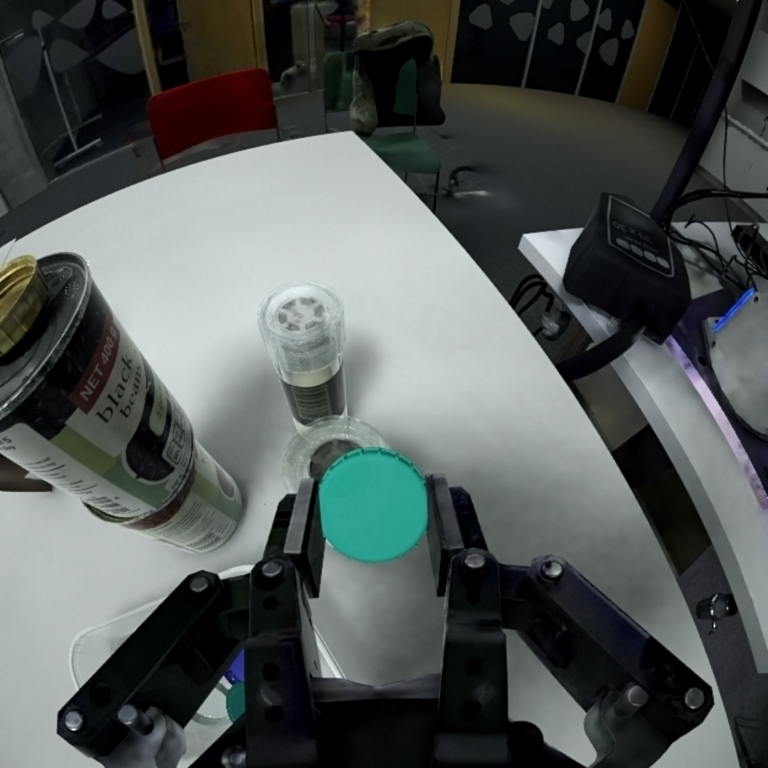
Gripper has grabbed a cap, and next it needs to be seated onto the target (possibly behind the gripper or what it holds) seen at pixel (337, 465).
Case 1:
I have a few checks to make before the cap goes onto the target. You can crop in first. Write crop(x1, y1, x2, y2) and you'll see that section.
crop(220, 290, 600, 670)
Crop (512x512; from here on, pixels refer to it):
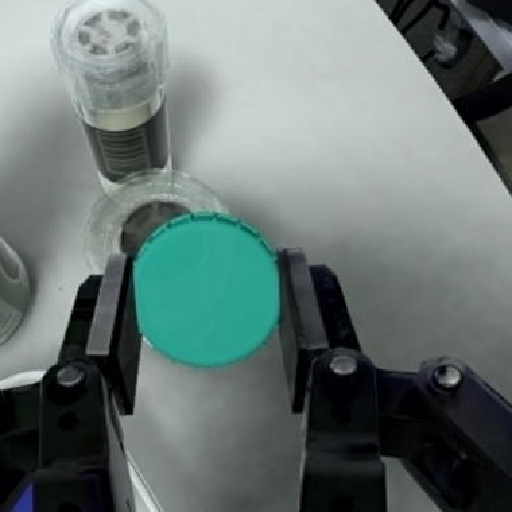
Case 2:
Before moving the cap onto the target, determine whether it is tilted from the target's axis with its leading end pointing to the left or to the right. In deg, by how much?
5° right
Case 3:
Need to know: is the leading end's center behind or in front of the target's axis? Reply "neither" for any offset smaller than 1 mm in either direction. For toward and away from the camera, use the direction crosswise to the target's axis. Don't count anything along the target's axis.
in front
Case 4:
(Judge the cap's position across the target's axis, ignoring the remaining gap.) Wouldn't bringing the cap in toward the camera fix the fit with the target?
No
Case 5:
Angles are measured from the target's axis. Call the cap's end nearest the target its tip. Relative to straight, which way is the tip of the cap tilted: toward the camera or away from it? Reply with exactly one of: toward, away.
away
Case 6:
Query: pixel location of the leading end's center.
x=206, y=287
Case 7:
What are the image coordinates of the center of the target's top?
x=157, y=236
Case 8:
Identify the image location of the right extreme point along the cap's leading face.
x=283, y=279
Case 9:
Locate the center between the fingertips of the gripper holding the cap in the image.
x=206, y=282
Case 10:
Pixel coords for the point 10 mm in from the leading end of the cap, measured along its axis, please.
x=206, y=296
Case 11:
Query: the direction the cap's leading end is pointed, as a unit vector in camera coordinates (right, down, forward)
[-0.01, 0.08, 1.00]
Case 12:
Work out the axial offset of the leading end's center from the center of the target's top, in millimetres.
12.7
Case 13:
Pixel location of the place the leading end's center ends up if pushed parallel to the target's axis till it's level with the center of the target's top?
x=206, y=297
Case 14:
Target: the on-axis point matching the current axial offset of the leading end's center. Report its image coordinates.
x=154, y=221
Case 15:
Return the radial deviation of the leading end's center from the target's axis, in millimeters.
23.8
